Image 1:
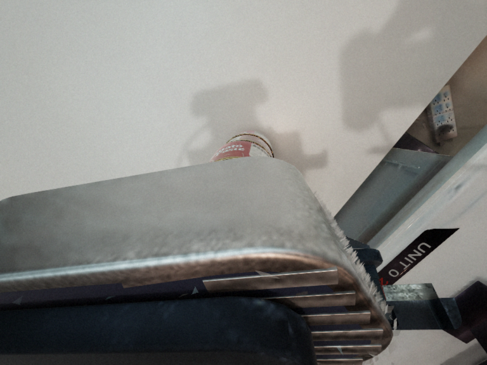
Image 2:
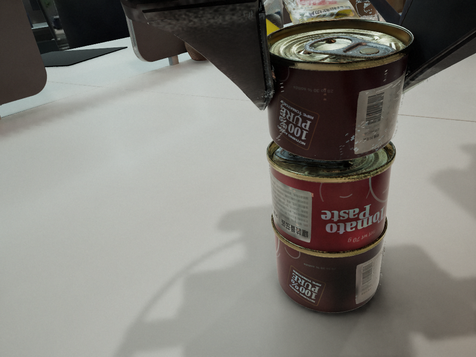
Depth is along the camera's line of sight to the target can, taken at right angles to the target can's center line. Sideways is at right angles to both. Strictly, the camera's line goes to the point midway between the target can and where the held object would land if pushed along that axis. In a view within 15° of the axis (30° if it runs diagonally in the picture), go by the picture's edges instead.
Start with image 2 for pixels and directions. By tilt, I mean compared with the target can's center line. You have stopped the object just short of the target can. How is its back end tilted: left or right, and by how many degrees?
Right, 2°
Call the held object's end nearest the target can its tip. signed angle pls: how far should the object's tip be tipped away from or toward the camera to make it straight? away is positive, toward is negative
-8°
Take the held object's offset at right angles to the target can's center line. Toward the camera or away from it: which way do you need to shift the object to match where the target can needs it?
Toward
